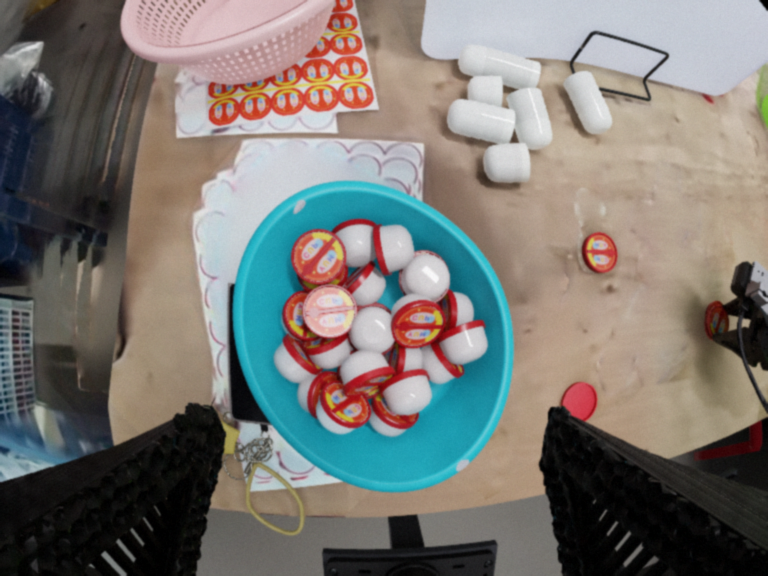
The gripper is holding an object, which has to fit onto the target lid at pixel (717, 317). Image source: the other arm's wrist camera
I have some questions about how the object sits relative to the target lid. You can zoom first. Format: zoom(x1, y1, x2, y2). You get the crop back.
zoom(660, 270, 760, 370)
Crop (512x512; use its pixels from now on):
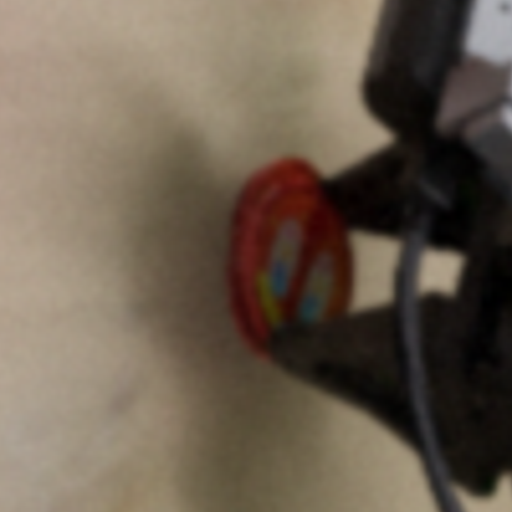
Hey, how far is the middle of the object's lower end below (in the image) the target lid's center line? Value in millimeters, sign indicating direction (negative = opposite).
7.3
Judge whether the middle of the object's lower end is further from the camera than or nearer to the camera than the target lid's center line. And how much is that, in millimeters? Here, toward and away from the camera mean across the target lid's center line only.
Unclear from this view: probably between 11.0 mm nearer and 1.0 mm further. A closer look or another angle would help.
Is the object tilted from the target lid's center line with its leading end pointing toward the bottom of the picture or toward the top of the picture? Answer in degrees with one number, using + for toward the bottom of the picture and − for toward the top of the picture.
3
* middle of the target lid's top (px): [295, 244]
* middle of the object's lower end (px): [295, 270]
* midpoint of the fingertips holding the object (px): [299, 275]
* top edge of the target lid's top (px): [292, 156]
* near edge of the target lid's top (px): [246, 247]
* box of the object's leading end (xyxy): [241, 182, 345, 359]
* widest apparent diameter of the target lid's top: 174 px
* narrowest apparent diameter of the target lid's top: 92 px
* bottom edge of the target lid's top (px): [296, 332]
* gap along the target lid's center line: 6.9 mm
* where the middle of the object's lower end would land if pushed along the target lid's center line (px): [278, 271]
